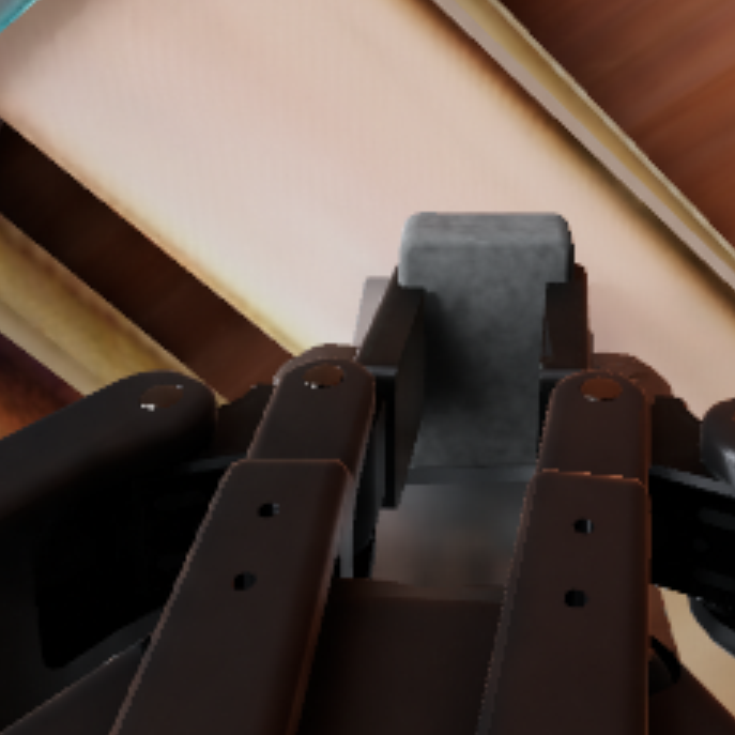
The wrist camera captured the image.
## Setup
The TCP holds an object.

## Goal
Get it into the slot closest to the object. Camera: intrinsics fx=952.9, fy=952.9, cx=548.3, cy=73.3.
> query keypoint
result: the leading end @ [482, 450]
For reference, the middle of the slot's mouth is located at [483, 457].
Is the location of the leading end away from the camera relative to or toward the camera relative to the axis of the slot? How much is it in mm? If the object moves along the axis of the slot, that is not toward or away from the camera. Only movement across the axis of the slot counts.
0.5 mm away

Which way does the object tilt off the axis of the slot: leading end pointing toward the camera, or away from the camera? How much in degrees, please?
1 degree away

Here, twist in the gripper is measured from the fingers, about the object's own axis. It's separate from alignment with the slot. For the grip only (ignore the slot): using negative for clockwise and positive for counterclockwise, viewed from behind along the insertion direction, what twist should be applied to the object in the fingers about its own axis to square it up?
-6°

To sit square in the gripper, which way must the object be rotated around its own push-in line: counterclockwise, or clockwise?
It must be rotated clockwise, by 6 degrees.

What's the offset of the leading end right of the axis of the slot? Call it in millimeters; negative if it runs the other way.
-0.1

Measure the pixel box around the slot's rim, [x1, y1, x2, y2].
[395, 432, 572, 485]

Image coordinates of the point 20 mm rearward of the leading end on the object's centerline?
[484, 345]

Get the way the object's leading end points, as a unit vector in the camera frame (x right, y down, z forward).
[-0.03, 0.97, 0.23]

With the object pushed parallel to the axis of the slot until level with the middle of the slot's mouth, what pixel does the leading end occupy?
[482, 455]

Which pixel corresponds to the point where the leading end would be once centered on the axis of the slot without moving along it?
[483, 452]

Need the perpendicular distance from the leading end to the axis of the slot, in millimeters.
0.5
